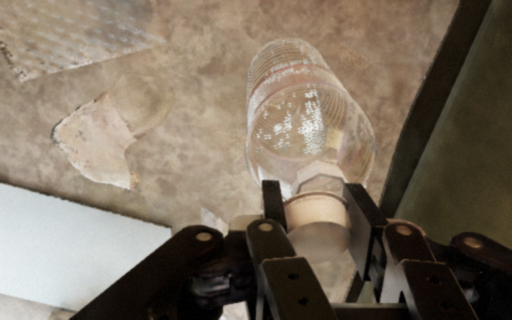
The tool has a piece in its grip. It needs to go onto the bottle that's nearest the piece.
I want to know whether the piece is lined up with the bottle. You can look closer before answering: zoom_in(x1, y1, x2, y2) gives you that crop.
zoom_in(220, 160, 360, 300)
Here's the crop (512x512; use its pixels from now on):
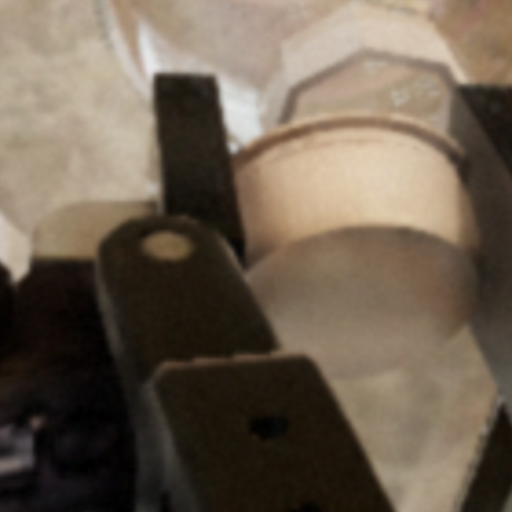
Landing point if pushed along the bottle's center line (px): (322, 155)
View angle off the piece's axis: 51.1°
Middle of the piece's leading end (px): (333, 204)
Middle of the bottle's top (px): (375, 142)
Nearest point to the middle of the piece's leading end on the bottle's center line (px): (388, 190)

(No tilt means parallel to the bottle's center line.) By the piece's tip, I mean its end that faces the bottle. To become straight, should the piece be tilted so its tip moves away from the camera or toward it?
It should be tilted so its tip moves away from the camera.

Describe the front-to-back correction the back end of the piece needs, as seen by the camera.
Leaning toward the camera
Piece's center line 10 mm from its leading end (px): (350, 277)

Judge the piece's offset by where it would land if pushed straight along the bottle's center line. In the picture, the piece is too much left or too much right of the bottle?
Too much left

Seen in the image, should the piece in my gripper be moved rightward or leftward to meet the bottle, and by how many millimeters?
Rightward, 6.1 mm

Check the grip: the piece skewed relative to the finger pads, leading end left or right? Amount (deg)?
Left, 3.8°
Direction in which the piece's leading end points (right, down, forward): [-0.08, -0.67, 0.74]
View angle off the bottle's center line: 33.0°
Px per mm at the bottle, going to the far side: 7.4
